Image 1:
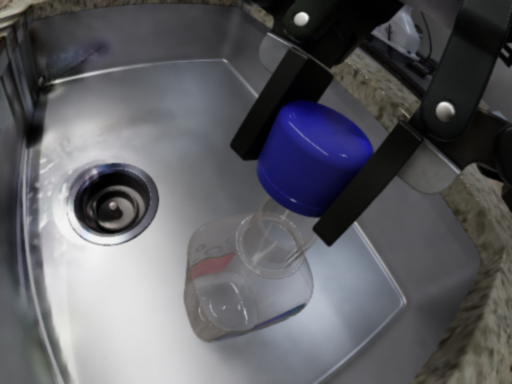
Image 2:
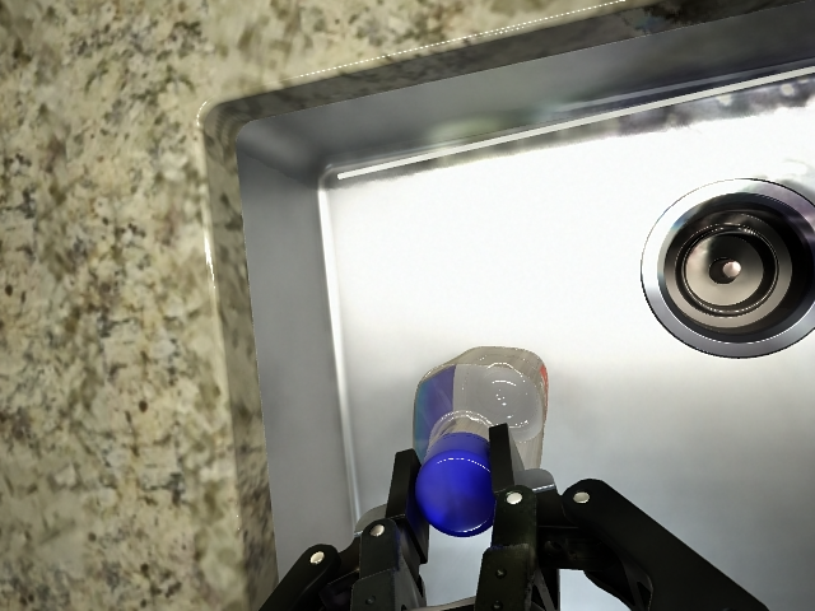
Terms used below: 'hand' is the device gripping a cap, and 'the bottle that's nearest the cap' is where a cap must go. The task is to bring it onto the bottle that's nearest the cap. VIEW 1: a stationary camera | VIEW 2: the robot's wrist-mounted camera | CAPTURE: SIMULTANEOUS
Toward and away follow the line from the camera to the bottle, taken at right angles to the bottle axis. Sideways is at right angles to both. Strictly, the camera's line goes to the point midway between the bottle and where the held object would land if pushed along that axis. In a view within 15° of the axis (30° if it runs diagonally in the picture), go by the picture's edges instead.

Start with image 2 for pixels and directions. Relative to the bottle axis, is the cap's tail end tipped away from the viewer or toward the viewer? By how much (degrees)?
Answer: 1.2° away
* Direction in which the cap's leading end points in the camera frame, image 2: [0.18, -0.08, 0.98]
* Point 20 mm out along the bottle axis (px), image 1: (314, 186)

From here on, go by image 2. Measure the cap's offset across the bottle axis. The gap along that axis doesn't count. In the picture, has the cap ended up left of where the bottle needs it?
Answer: No
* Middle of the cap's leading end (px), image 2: (464, 472)

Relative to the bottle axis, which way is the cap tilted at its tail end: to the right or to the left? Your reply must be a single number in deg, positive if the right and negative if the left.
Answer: 6.0

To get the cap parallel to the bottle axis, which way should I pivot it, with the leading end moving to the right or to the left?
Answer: Right
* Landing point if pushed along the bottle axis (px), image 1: (283, 206)
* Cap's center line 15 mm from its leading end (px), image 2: (460, 488)
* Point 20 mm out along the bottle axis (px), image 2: (447, 474)
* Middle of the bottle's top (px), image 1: (289, 219)
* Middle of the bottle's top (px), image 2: (456, 459)
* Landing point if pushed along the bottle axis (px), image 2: (470, 460)
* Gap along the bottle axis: 16 mm
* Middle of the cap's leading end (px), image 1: (301, 179)

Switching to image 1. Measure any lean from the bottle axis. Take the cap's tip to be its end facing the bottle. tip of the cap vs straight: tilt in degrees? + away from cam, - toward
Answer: -6.0°

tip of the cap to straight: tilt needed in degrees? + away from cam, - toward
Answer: +6.0°
